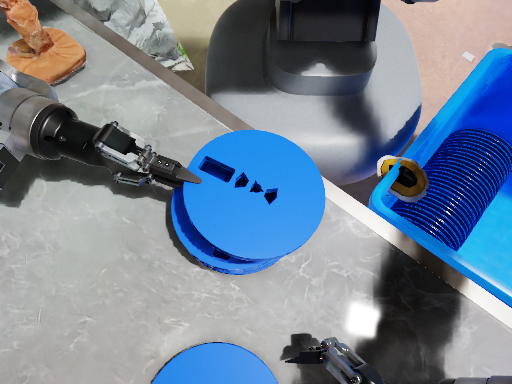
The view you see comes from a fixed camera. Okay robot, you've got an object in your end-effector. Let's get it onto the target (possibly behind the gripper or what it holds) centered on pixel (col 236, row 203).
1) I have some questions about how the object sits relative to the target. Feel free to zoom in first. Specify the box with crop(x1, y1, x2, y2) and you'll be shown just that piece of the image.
crop(140, 30, 420, 310)
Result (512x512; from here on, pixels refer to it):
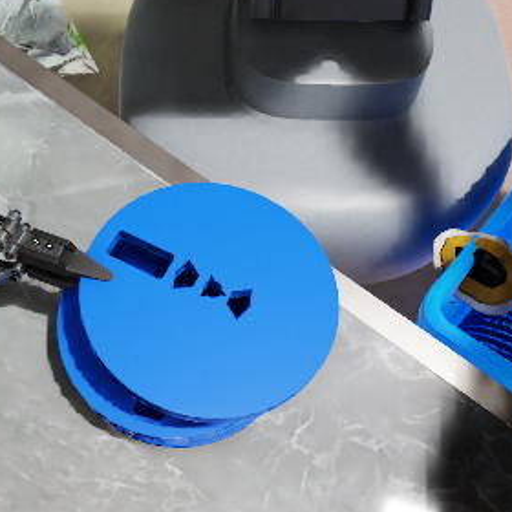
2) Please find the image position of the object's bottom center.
(210, 296)
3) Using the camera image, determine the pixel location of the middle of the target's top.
(176, 316)
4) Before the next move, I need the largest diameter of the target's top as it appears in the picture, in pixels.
239
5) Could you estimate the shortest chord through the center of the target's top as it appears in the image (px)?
226
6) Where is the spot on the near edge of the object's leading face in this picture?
(219, 423)
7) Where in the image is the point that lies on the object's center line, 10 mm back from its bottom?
(212, 289)
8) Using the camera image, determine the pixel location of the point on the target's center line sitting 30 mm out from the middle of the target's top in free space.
(175, 303)
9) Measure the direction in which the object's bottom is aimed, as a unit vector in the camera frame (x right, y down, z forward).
[-0.13, 0.44, 0.89]
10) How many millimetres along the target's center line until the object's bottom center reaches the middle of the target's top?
Can't tell exactly from this far: about 0 to 38 mm. A closer look would settle it.
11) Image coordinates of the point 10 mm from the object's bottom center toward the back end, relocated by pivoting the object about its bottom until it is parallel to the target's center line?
(210, 291)
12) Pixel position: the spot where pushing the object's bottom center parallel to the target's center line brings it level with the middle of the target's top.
(209, 311)
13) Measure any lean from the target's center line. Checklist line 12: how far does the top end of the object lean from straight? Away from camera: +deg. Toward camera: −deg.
5°
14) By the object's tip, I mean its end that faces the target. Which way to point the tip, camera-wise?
Away from the camera.
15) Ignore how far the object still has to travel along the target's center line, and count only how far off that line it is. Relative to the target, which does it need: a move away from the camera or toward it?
toward
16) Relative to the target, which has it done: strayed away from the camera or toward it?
away
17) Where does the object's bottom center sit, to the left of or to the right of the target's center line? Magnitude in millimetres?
24.9 mm right
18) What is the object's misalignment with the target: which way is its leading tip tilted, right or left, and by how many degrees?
Left, 7 degrees
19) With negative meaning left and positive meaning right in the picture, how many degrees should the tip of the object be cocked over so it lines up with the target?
7°
